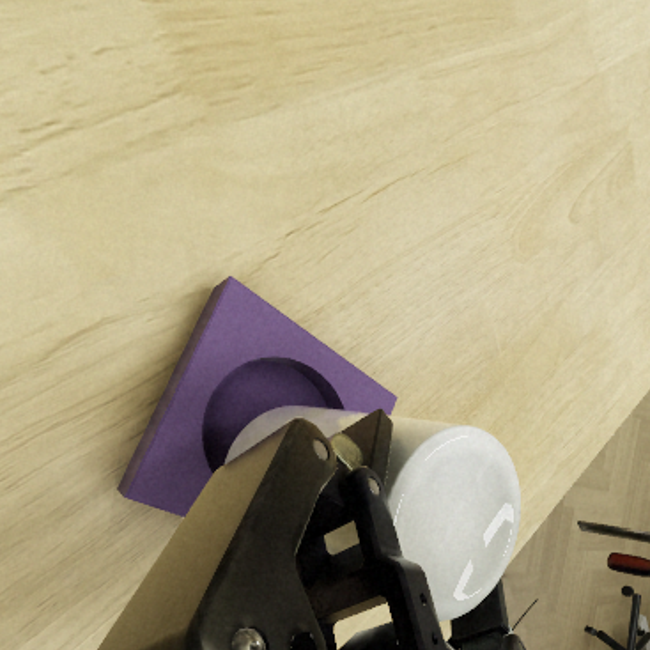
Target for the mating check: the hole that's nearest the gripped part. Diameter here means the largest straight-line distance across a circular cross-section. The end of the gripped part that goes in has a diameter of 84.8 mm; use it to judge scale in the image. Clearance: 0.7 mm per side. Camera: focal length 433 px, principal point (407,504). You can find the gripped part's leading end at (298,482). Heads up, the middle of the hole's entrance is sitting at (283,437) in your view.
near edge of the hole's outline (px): (202,418)
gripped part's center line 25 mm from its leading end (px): (319,487)
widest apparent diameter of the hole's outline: 156 px
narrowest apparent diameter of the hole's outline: 146 px
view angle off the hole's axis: 24 deg
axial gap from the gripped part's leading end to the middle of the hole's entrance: 7.9 mm
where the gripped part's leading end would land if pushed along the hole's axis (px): (292,480)
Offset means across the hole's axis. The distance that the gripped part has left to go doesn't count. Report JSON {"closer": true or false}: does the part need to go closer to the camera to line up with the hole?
{"closer": true}
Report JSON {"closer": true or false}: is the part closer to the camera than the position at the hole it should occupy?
{"closer": false}
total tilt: 0 deg
